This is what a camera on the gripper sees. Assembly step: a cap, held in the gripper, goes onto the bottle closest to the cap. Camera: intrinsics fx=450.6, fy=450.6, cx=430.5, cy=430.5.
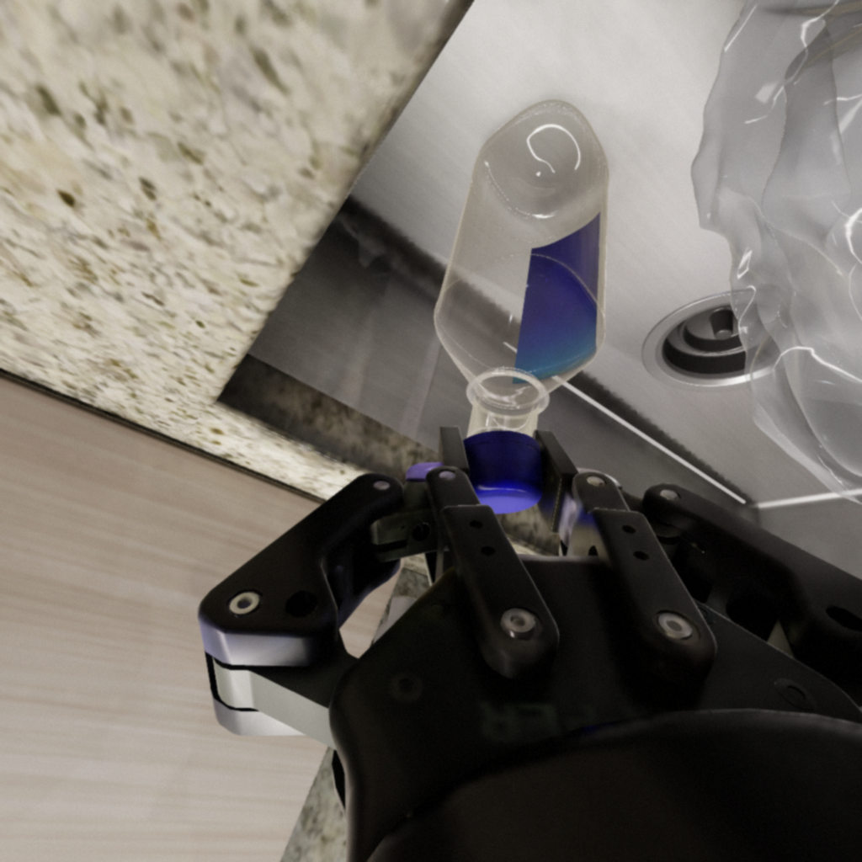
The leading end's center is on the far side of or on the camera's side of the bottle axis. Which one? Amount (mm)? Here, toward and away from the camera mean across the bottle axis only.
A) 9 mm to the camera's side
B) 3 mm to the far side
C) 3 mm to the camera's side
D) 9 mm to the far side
C
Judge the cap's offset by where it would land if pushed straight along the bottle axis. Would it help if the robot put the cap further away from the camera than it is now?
Yes
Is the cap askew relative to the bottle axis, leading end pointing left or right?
Left
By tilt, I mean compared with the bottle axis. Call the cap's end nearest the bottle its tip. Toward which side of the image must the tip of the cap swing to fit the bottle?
Right
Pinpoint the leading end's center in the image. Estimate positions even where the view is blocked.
(497, 450)
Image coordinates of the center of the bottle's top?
(500, 443)
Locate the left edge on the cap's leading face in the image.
(455, 450)
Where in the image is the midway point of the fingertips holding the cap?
(492, 452)
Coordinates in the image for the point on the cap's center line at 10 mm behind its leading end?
(498, 475)
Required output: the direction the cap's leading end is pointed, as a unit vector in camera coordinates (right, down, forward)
[0.01, -0.87, 0.49]
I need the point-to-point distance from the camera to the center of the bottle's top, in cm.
17.0 cm
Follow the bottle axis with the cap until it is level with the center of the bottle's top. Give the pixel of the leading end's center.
(498, 438)
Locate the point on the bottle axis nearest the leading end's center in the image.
(498, 454)
